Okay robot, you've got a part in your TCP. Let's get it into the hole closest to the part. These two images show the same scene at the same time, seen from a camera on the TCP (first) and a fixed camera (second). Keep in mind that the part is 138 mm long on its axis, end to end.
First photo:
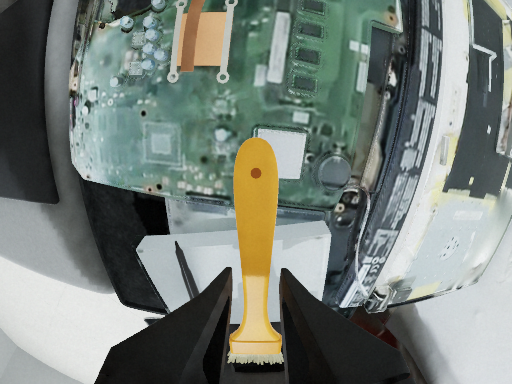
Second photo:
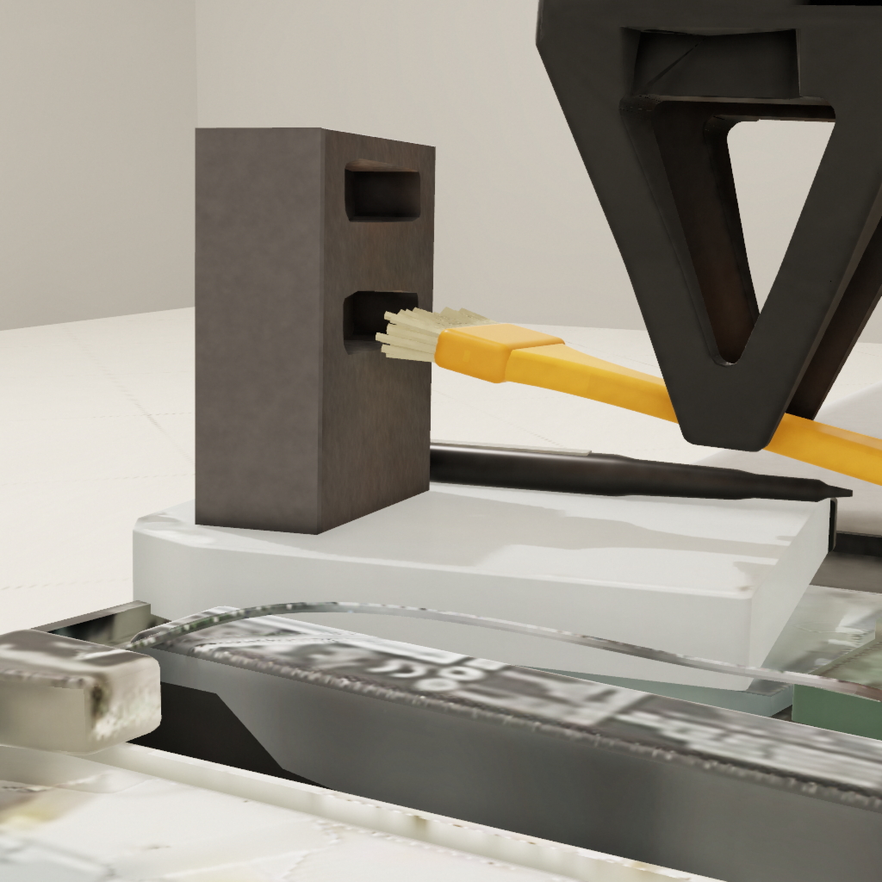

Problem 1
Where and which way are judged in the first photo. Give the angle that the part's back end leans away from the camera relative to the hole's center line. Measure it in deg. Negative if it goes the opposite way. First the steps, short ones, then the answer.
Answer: If it were straight, the part would be seen about 24° from end-on
It's seen about 35° from end-on
Its back end leans 35 - 24 = 11° farther from the camera, so its leading end points closer to the camera
So: 11

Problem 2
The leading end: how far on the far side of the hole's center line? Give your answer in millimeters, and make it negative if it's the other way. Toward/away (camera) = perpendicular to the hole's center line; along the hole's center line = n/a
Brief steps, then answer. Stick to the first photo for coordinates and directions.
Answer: The first photo: leading end at (255, 360), hole at (259, 365)
The second photo: leading end at (418, 327), hole at (383, 319)
Let g be the gap along the axis, d the offset away from the first photo's camera, and s the offset to the right in the first photo
s ≈ -1.9 mm
In the first photo it looks 4.3 mm out along the axis: 0.38 g + 0.93 d + 0.01 s = 4.3
In the second photo it looks 7.0 mm out along the axis: 0.93 g + 0.1 d - 0.36 s = 7.0
Solving: g = 6.6 mm, d = 2.0 mm
So: 2.0

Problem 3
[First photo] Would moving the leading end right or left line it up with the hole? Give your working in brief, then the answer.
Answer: Leading end at (255, 360), hole at (259, 365)
Gap along the axis ≈ 6.6 mm
Pushed straight in, it lands at (256, 363)
Its miss has a component of 2.8 px left
Scale that way ≈ 1.45 px/mm
Offset = 2.8 / 1.45 = 1.9 mm
So: Right
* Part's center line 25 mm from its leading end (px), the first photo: (255, 338)
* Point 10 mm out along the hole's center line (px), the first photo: (258, 360)
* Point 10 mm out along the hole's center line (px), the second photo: (430, 321)
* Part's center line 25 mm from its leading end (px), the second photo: (531, 360)
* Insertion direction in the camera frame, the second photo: [-0.94, -0.06, 0.33]
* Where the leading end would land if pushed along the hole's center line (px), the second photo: (387, 326)

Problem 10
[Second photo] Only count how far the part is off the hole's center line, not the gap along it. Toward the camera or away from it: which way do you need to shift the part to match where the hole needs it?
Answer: Toward

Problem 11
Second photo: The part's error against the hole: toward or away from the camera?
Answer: Away

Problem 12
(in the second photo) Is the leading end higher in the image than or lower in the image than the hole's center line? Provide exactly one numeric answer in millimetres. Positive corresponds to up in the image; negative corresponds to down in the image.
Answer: -1.4

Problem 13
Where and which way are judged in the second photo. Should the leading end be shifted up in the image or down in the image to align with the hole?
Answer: Up
